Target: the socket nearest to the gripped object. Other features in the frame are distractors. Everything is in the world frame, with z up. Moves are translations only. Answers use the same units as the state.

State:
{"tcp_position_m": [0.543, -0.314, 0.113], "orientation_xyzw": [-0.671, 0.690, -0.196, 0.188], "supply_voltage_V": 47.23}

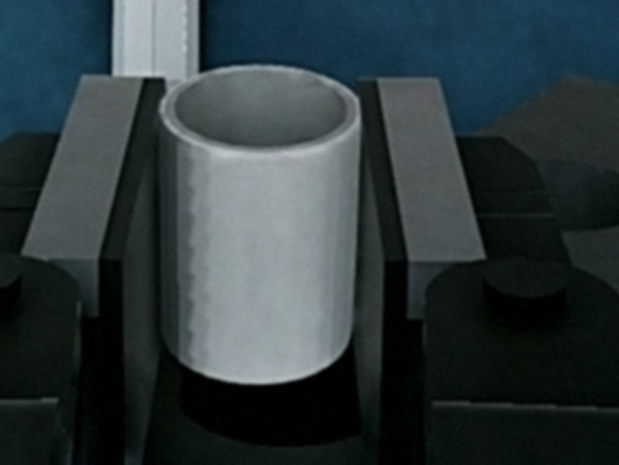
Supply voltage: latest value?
47.23 V
